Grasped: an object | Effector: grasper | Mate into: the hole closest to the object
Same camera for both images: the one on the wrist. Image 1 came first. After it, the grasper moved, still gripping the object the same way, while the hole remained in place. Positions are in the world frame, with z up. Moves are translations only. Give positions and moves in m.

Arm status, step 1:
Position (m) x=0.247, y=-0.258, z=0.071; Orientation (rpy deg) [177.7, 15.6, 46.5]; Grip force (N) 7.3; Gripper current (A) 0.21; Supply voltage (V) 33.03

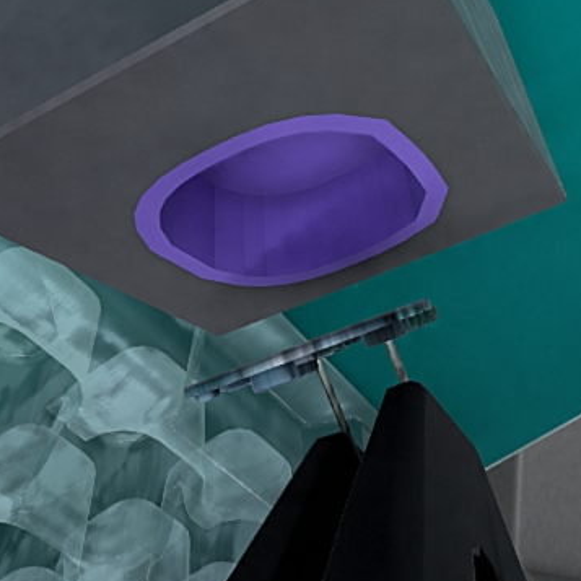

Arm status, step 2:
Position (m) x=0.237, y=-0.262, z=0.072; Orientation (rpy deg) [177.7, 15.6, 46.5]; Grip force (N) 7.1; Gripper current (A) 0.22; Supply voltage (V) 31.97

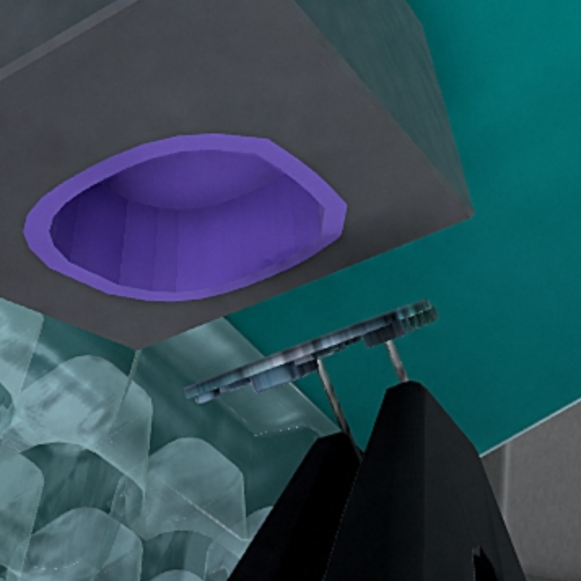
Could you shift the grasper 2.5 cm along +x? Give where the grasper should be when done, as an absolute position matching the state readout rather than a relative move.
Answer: x=0.262, y=-0.262, z=0.072

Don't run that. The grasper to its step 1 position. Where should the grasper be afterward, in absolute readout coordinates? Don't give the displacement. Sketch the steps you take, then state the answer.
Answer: Now at x=0.237, y=-0.262, z=0.072
Move by x=0.010, y=0.004, z=-0.001
x: 0.237 + 0.010 = 0.247
y: -0.262 + 0.004 = -0.258
z: 0.072 - 0.001 = 0.071
Answer: x=0.247, y=-0.258, z=0.071
